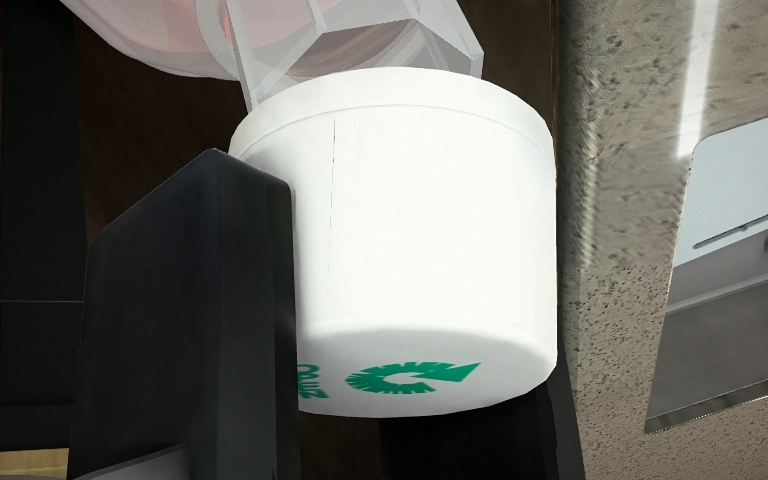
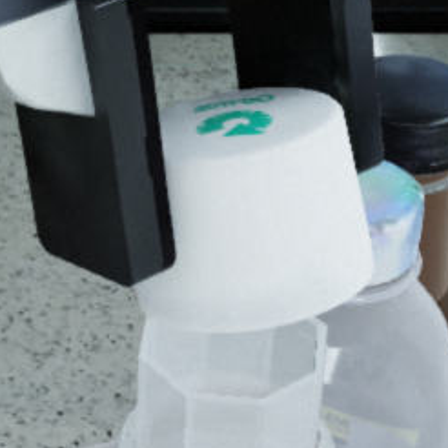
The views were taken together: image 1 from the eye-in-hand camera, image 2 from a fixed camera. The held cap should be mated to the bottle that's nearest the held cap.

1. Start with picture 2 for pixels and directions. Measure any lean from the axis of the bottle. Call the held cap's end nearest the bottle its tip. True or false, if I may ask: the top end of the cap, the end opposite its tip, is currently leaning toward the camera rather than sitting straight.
False
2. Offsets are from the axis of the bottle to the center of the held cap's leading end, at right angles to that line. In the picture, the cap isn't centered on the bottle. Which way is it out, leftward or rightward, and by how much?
Rightward, 2.3 mm
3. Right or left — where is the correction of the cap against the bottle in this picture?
Left
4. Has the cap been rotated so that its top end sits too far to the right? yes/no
no
